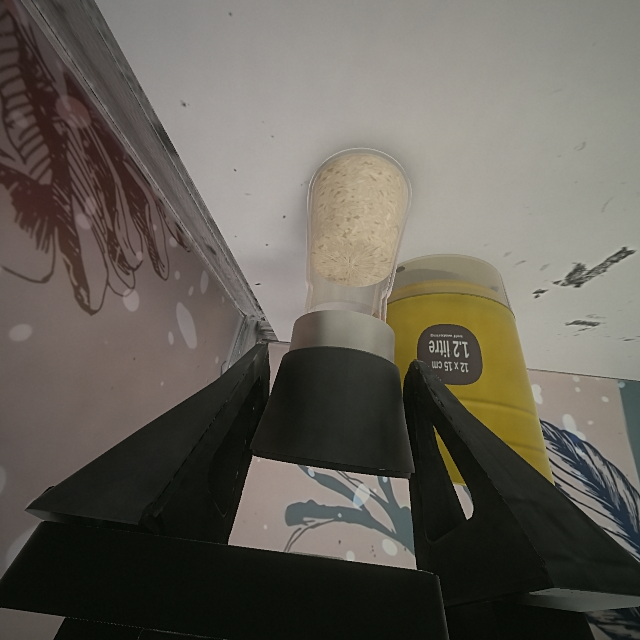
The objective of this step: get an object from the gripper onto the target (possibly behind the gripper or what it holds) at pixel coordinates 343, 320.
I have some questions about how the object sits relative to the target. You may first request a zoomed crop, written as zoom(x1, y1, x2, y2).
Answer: zoom(200, 260, 440, 500)
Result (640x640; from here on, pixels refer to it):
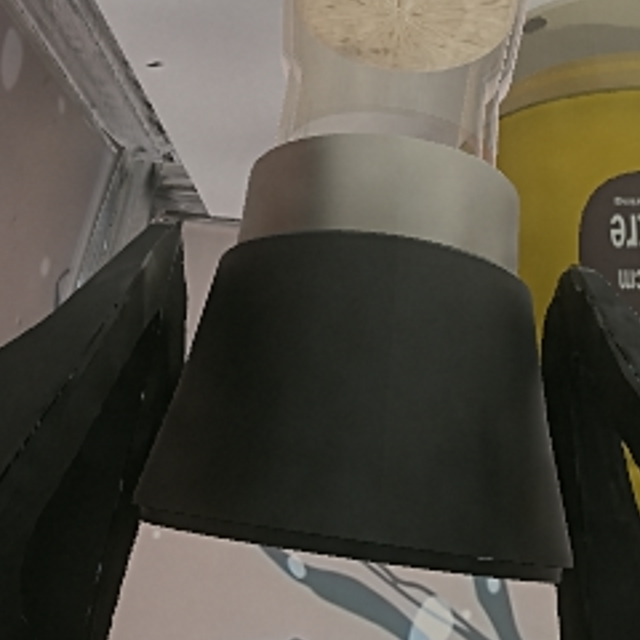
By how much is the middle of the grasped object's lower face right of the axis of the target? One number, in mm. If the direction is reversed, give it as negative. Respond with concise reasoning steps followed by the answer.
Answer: Leading end at (381, 194), target at (383, 160)
Gap along the axis ≈ 7.5 mm
Pushed straight on, it lands at (386, 156)
Its miss has a component of 2.4 px right
Scale that way ≈ 5.54 px/mm
Offset = 2.4 / 5.54 = 0.4 mm
Final answer: +0.4
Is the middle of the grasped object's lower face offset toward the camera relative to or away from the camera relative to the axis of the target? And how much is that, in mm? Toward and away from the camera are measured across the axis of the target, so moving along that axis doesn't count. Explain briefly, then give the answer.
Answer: Leading end at (381, 194), target at (383, 160)
Gap along the axis ≈ 7.5 mm
Pushed straight on, it lands at (386, 156)
Its miss has a component of 4.3 px toward the camera
Scale that way ≈ 2.42 px/mm
Offset = 4.3 / 2.42 = 1.8 mm
Final answer: toward, 1.8 mm
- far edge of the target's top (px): (378, 203)
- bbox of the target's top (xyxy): [275, 104, 496, 204]
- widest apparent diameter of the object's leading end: 270 px
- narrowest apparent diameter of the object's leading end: 106 px
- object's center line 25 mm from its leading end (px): (366, 336)
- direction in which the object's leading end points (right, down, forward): [0.13, -0.90, 0.42]
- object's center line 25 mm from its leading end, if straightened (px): (364, 336)
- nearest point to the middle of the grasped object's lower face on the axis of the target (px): (378, 198)
